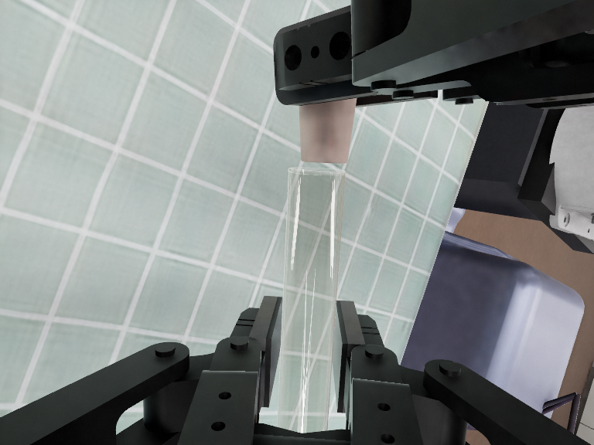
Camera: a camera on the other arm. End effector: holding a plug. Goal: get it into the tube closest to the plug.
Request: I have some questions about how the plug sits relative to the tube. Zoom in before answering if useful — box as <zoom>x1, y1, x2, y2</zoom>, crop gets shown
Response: <zoom>260, 80, 380, 200</zoom>
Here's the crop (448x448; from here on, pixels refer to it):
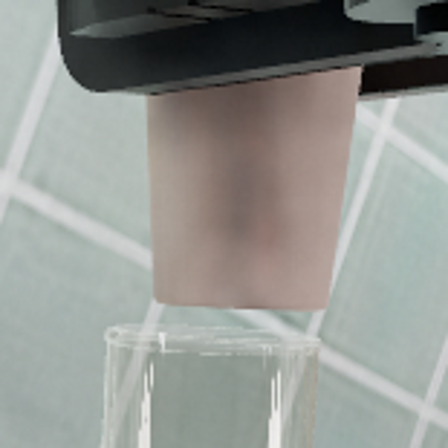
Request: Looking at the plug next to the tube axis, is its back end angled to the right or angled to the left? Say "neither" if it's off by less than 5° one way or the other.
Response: neither
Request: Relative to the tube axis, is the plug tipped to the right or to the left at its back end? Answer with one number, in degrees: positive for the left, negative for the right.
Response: 0
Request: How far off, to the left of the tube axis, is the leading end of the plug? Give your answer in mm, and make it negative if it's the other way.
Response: -2.2
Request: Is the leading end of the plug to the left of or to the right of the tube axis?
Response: right
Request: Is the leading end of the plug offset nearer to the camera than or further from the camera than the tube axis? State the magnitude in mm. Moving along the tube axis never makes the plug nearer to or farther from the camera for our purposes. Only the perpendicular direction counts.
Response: Hard to tell from this view: probably between 17.0 mm nearer and 4.0 mm further. A closer look or another angle would help.
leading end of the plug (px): (240,307)
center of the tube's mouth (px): (213,333)
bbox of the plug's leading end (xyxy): [152, 303, 329, 311]
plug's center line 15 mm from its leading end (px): (249,132)
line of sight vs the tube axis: 87°
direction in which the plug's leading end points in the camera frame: [-0.04, 0.99, 0.17]
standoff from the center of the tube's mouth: 2.5 mm
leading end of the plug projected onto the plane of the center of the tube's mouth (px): (238,335)
